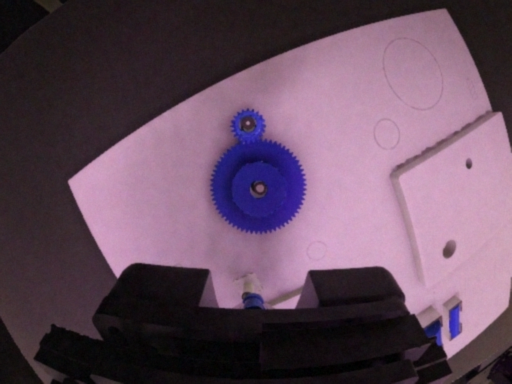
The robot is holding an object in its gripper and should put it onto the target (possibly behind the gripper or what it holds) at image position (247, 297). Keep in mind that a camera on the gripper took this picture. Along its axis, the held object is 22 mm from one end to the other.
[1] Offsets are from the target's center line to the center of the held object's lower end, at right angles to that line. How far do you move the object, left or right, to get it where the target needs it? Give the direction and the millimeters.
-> 4.0 mm left
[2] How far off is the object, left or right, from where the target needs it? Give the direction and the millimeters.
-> 4.0 mm right
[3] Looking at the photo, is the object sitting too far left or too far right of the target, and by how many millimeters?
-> Too far right, 4.0 mm
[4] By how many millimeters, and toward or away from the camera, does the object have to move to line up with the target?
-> 1.6 mm toward the camera.
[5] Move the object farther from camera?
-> No
